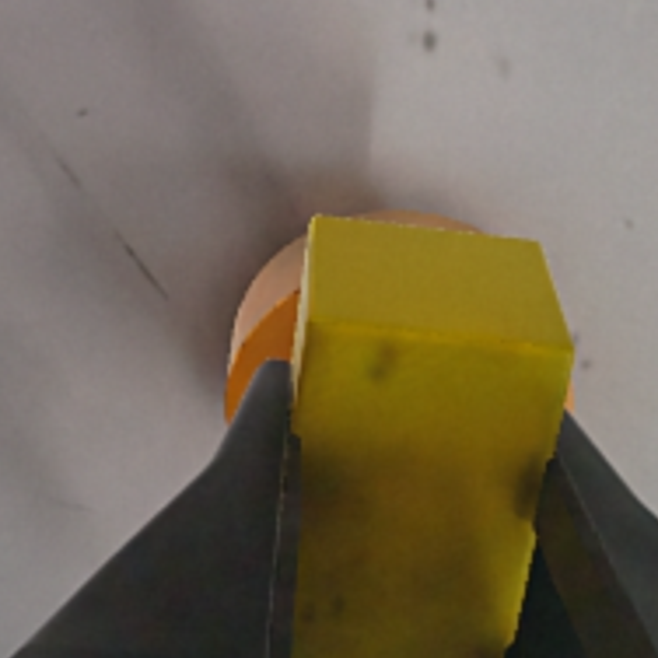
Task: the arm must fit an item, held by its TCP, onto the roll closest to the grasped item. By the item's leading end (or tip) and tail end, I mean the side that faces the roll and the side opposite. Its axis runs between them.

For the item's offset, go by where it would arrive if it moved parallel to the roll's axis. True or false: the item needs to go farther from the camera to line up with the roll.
True
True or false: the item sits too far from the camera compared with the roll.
False
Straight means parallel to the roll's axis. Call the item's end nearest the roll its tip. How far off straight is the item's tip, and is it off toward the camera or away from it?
5°, away from the camera
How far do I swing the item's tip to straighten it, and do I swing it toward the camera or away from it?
5°, toward the camera
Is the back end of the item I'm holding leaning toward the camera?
Yes.
